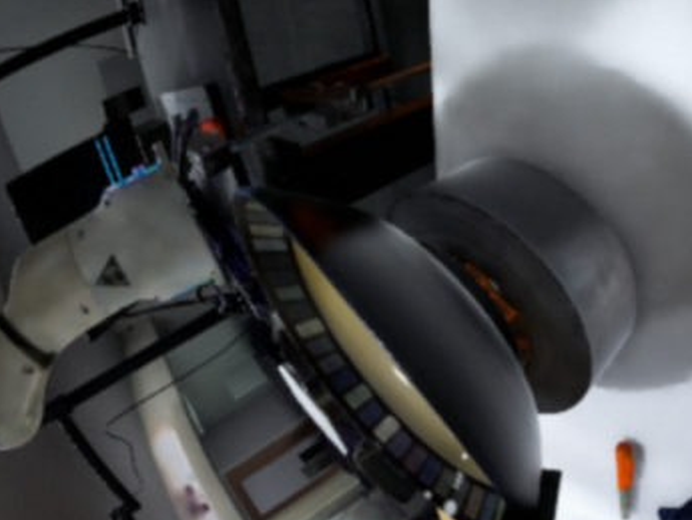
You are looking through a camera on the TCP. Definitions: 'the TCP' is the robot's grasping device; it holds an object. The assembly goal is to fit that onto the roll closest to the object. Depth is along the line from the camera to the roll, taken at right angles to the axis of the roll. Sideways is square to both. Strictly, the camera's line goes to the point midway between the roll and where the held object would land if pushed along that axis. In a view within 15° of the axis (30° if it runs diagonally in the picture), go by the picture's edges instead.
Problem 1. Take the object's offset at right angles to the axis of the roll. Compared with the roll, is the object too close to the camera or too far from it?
Too close
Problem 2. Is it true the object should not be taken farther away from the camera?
No
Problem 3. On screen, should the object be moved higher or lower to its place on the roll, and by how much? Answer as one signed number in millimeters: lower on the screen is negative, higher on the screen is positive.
-7.5 mm
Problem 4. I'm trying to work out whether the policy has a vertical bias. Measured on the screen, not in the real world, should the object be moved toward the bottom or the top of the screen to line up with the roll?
Bottom
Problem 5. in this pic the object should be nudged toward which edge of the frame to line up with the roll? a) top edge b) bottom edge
b
